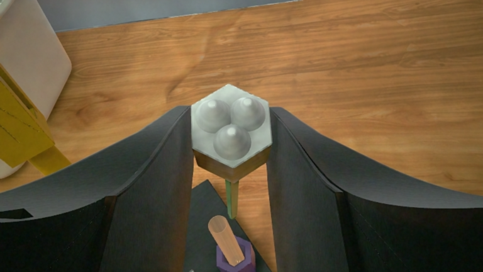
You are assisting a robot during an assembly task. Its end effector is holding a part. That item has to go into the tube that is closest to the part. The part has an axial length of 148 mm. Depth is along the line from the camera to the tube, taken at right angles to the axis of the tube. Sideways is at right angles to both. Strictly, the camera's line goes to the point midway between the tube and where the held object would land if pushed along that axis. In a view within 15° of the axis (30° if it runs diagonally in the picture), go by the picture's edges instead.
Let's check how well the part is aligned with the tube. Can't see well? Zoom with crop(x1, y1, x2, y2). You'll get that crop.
crop(180, 160, 290, 270)
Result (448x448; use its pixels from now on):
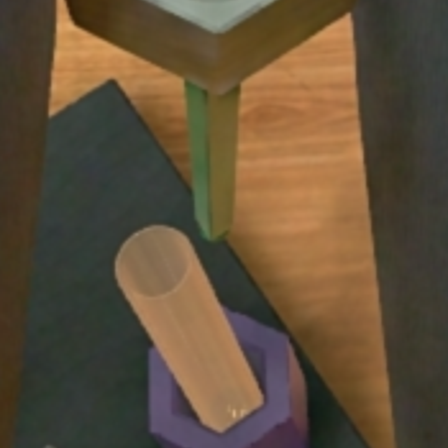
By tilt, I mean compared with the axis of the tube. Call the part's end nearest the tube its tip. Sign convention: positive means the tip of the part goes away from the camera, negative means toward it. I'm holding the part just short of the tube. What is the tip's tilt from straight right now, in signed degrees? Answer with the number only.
19
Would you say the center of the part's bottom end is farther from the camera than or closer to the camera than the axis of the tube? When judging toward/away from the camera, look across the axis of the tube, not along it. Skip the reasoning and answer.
closer
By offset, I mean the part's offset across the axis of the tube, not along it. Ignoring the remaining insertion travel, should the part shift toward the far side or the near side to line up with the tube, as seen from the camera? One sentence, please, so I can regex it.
It should shift toward the far side.
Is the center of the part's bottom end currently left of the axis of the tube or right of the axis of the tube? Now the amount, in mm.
right, 10.2 mm
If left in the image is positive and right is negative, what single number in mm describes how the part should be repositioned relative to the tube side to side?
+10.2 mm
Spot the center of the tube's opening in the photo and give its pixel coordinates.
(154, 263)
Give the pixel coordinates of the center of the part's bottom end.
(214, 227)
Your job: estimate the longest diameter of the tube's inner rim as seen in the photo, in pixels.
70 px
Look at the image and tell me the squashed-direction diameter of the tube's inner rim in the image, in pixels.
62 px
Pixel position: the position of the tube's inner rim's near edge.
(168, 291)
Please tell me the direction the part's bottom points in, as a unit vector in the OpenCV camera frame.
[-0.02, 0.35, 0.94]
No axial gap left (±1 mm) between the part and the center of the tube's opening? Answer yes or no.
no
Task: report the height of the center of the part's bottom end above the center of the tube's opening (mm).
20.2 mm
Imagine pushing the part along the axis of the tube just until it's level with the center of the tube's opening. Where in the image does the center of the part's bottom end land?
(239, 283)
